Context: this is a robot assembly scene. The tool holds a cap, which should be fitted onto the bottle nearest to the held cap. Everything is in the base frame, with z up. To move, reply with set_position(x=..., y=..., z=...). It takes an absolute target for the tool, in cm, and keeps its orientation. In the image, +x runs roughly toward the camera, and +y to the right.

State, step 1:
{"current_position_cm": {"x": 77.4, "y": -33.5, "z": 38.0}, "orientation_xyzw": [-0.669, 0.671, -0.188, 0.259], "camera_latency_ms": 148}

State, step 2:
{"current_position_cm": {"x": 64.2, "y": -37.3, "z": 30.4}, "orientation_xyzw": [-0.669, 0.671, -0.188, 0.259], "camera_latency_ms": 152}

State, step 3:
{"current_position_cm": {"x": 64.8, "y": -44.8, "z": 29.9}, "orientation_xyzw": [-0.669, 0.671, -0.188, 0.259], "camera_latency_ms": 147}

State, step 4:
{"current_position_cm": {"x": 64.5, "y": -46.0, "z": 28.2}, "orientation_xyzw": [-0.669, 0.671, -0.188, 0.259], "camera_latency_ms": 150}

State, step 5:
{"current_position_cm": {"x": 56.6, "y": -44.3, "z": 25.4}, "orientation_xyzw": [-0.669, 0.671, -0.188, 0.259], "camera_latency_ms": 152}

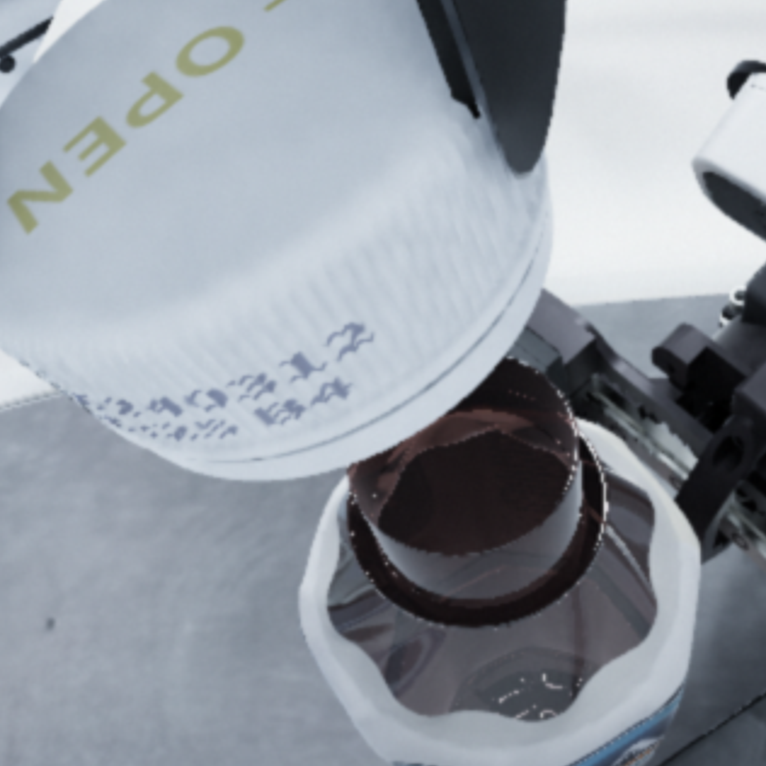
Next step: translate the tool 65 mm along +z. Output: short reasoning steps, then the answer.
Now at {"x": 56.6, "y": -44.3, "z": 25.4}
Move by {"x": 0.0, "y": 0.0, "z": 6.5}
x: 56.6 + 0.0 = 56.6
y: -44.3 + 0.0 = -44.3
z: 25.4 + 6.5 = 31.9
Answer: set_position(x=56.6, y=-44.3, z=31.9)
